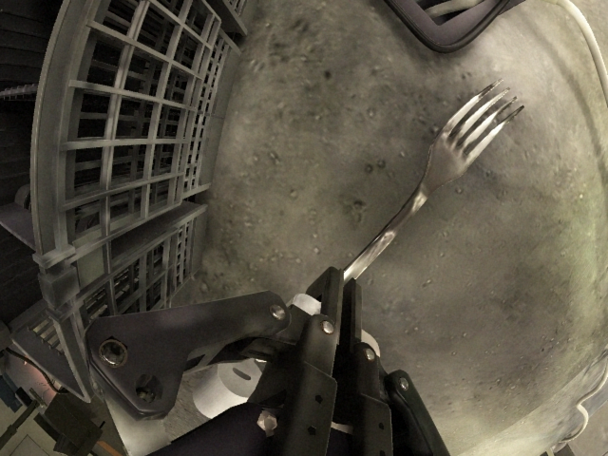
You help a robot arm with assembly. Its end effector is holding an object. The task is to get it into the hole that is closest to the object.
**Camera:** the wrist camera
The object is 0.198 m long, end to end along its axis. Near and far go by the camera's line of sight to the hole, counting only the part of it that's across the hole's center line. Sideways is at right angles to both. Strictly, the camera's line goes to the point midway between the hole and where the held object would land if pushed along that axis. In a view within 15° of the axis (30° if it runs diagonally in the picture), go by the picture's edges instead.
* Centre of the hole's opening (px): [241, 374]
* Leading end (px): [257, 360]
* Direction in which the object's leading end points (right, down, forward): [-0.62, 0.74, 0.28]
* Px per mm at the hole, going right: 1.5
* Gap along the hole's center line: 17.2 mm
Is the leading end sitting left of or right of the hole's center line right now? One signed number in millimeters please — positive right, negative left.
0.1
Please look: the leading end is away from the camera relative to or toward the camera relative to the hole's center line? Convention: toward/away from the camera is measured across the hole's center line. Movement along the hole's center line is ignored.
Away
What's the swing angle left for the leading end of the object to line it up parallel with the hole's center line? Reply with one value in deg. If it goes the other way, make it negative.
-1.0
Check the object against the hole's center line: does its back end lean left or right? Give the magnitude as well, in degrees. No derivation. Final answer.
Right, 1.0 deg
